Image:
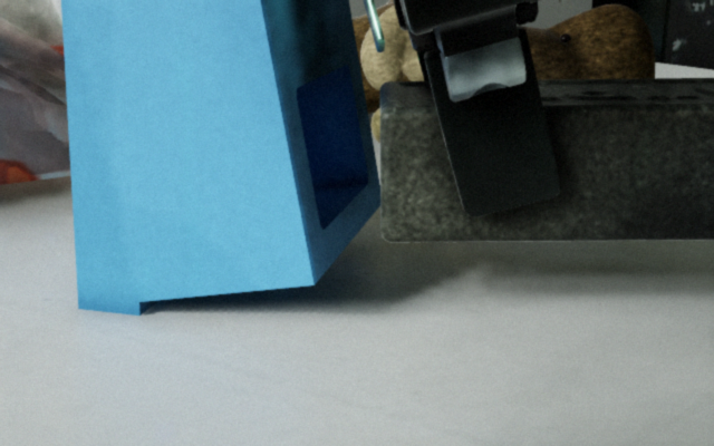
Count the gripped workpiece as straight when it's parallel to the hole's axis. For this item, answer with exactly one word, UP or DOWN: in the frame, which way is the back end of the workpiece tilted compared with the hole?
DOWN
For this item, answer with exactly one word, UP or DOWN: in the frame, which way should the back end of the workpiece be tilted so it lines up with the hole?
UP
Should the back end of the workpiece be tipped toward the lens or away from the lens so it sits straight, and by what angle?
Toward the lens, 13°
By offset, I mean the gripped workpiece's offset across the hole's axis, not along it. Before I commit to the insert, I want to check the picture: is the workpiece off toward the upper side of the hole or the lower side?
It's off toward the lower side in the picture.
